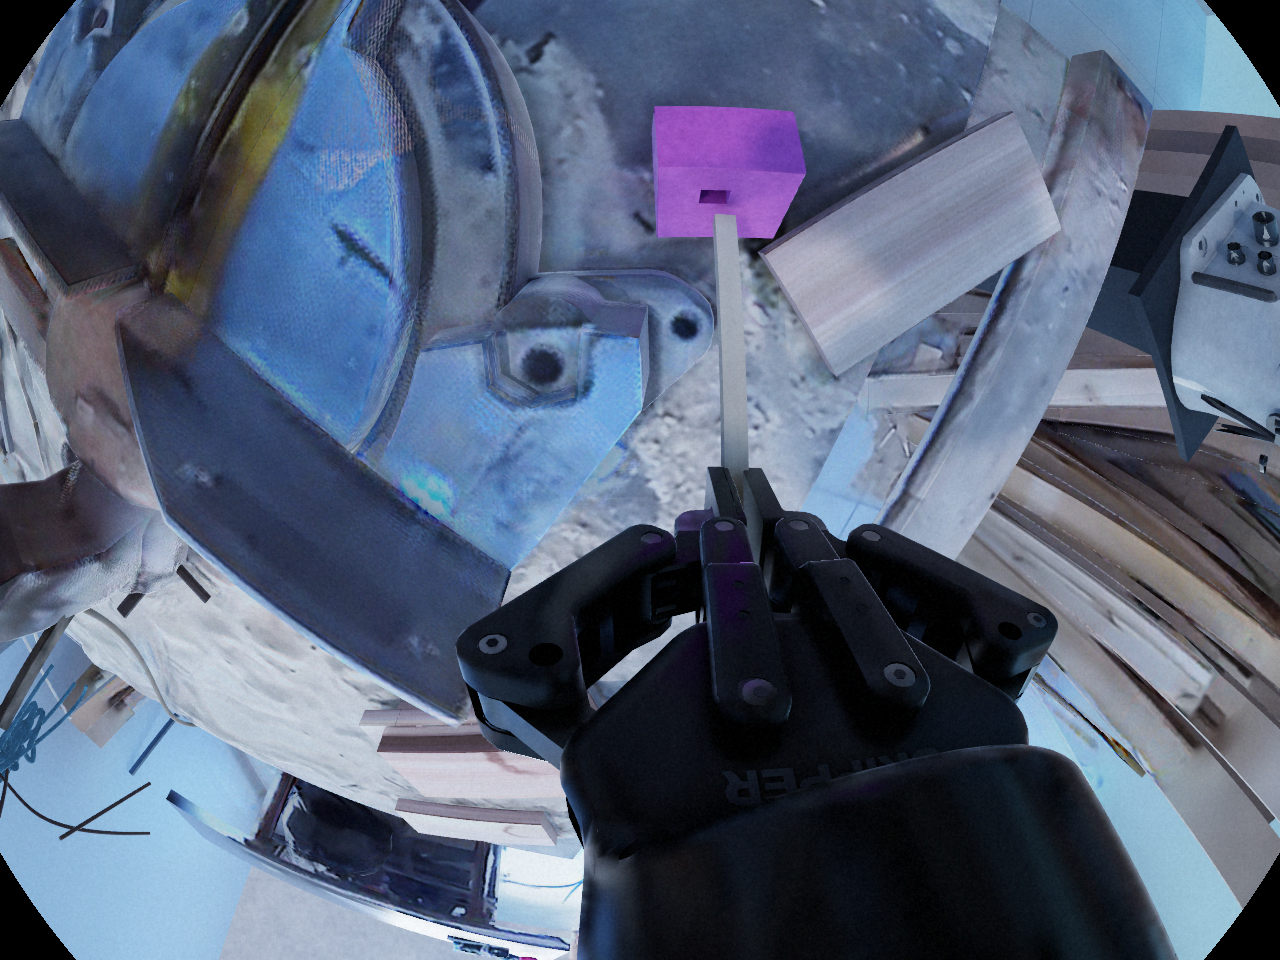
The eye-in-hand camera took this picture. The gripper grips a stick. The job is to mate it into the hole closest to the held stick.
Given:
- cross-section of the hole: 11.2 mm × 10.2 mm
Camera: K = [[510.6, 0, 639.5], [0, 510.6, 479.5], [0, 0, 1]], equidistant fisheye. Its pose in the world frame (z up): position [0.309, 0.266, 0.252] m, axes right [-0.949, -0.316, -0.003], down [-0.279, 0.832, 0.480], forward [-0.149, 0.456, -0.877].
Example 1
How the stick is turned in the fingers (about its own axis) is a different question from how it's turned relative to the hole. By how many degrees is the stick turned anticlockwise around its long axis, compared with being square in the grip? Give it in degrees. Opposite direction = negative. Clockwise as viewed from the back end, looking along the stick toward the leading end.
-1

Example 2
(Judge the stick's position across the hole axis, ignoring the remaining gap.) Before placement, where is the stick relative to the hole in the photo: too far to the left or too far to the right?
It's too far to the right.

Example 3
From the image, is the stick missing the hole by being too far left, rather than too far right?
No

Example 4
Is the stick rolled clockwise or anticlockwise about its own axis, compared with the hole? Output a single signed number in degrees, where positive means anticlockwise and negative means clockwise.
-1

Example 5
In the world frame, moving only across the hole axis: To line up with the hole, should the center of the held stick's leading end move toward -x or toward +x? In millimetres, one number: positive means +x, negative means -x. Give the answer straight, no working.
5

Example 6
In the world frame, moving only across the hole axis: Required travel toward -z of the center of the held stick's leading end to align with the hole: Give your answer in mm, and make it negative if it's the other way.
-5

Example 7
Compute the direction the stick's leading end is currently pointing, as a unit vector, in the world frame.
[0.25, -0.78, -0.57]

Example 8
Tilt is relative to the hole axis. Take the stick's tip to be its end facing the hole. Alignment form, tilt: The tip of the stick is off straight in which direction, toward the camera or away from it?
The tip is off straight by 7° away from the camera.

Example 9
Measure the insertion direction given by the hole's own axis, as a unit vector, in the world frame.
[0.31, -0.82, -0.48]

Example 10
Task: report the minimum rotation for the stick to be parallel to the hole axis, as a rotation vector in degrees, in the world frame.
[-6, -3, 2]

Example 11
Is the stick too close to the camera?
No.

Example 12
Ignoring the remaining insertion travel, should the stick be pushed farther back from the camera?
No.

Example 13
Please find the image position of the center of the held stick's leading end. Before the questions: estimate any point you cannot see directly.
(723, 219)

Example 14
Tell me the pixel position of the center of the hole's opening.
(714, 196)

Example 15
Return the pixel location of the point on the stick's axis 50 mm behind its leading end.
(730, 335)

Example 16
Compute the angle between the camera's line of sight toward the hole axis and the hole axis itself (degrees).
59 degrees

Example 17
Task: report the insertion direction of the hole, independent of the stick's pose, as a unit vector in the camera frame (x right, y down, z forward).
[-0.03, -1.00, 0.00]

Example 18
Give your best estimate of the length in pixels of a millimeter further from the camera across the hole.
1.3

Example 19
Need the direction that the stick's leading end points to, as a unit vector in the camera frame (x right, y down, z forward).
[0.01, -0.99, 0.11]

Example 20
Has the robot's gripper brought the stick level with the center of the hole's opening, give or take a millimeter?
no

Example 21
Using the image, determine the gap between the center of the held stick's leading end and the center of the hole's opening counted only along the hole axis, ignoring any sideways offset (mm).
7 mm

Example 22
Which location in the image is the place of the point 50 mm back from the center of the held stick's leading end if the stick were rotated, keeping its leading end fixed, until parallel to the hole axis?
(733, 340)

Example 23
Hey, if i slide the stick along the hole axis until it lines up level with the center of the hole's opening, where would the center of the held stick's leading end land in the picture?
(722, 204)
